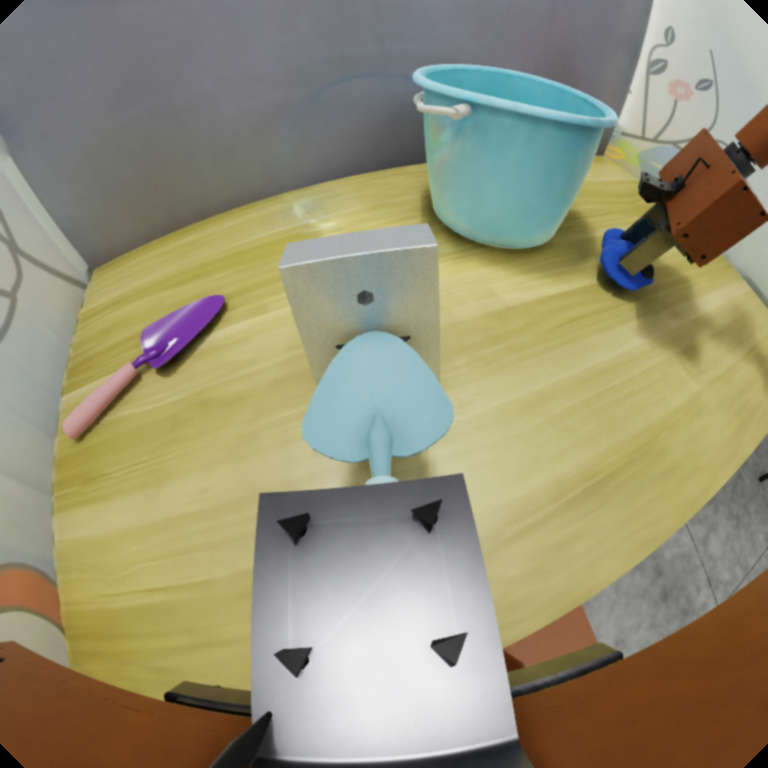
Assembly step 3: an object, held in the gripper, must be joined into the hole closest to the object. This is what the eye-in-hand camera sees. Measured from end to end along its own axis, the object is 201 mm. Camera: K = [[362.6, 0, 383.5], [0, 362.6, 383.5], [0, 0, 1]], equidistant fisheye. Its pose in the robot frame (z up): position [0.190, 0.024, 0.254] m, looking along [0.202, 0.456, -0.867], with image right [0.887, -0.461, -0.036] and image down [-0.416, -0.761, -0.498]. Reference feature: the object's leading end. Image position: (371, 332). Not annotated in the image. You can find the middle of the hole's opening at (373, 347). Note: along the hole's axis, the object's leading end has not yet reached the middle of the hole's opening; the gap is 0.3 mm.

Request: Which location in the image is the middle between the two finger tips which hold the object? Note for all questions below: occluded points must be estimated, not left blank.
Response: (395, 648)
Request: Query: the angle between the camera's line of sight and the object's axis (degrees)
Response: 39
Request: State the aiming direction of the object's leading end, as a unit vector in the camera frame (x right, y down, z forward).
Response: [-0.07, -0.73, 0.68]
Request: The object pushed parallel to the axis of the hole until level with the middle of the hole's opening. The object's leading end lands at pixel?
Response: (371, 332)
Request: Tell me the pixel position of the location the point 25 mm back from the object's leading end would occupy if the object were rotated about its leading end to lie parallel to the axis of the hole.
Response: (373, 359)
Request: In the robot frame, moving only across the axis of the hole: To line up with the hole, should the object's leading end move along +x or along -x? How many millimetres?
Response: 1 mm -x
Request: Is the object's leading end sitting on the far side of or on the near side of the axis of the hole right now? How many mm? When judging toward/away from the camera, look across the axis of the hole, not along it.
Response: 12 mm to the near side
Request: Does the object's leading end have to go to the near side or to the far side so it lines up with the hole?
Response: far side
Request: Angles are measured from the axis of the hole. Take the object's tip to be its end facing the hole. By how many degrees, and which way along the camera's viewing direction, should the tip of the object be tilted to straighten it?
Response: 2° away from the camera
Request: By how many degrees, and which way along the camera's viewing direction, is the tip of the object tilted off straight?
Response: 2° toward the camera
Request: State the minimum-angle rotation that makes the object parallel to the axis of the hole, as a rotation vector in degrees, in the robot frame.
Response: [-1, 0, 0]
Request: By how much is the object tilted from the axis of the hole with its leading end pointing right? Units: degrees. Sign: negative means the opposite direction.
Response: -1
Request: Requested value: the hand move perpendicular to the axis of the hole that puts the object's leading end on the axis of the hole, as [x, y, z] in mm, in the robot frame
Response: [-0.8, -2.9, -11.8]
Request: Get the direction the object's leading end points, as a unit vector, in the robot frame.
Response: [0.38, 0.90, -0.22]
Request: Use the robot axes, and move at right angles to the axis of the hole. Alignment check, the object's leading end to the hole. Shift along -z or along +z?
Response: -z
